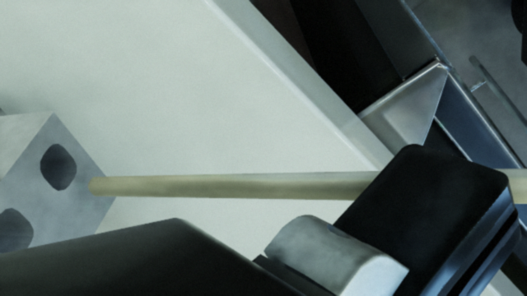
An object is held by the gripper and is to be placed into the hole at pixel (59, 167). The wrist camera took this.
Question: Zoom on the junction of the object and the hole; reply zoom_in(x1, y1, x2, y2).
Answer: zoom_in(0, 100, 190, 290)
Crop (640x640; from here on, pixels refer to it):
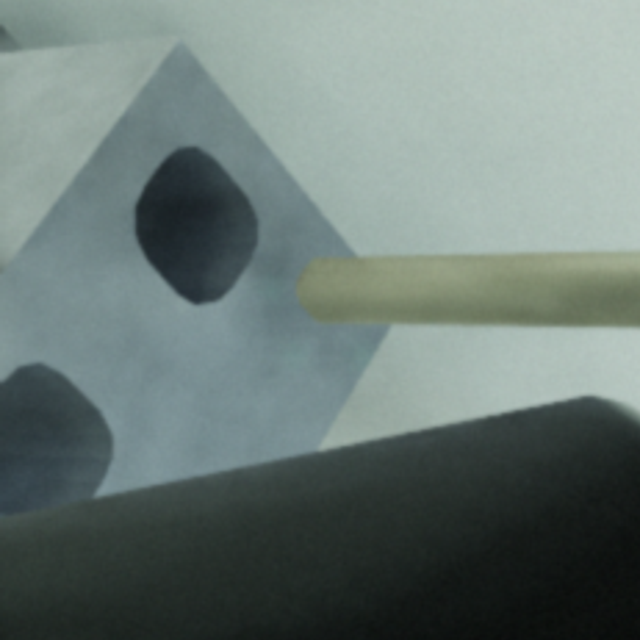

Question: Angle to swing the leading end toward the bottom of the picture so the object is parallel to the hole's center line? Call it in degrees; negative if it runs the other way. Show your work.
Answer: Leading end at (320, 290)
20 mm back along its center line: (528, 291)
If it were straight, that would be at (527, 286)
The difference has a component of 4.4 px toward the bottom of the picture
At about 14.1 px/mm, that's 4.4 / 14.1 = 0.3 mm
Its tail end leans asin(0.3 / 20) = 1° that way, so its leading end points toward the top of the picture
Answer: 1

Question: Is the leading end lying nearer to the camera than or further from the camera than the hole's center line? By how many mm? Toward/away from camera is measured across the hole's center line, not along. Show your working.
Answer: Leading end at (320, 290), hole at (198, 225)
Gap along the axis ≈ 6.4 mm
Pushed straight in, it lands at (260, 291)
Its miss has a component of 60.6 px further from the camera
Scale that way ≈ 10.1 px/mm
Offset = 60.6 / 10.1 = 6.0 mm
Answer: 6.0 mm further
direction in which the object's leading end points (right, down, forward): [-0.87, 0.03, 0.49]
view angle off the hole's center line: 42°
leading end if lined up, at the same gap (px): (259, 222)
